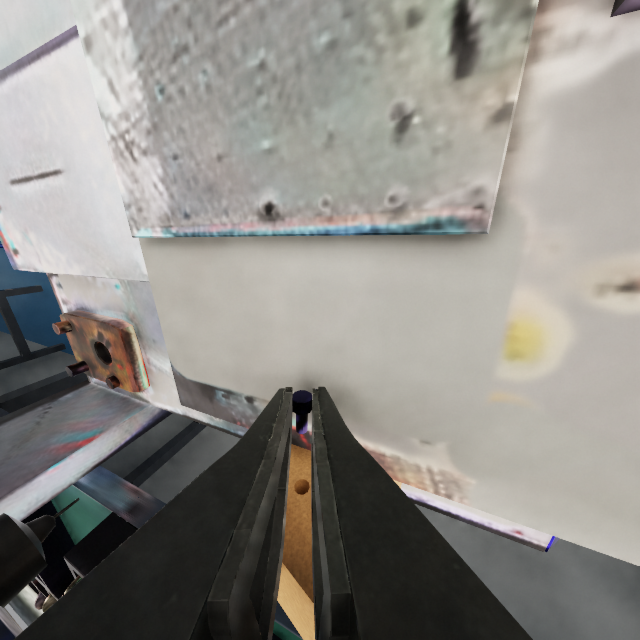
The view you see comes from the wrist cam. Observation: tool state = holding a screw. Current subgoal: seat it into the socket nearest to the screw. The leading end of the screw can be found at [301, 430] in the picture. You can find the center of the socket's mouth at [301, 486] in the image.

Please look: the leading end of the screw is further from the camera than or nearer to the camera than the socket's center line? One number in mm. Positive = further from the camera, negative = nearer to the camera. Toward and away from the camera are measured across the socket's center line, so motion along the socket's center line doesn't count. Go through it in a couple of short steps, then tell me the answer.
Leading end at [301, 430], socket at [301, 486]
Gap along the axis ≈ 28.4 mm
Pushed straight in, it lands at [302, 478]
Its miss has a component of 8.1 px further from the camera
Scale that way ≈ 2.18 px/mm
Offset = 8.1 / 2.18 = 3.7 mm
Answer: +3.7

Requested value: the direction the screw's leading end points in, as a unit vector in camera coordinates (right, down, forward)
[-0.03, 0.95, 0.30]

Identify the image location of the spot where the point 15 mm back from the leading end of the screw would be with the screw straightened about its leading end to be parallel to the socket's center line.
[301, 401]

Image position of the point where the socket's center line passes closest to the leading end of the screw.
[301, 437]
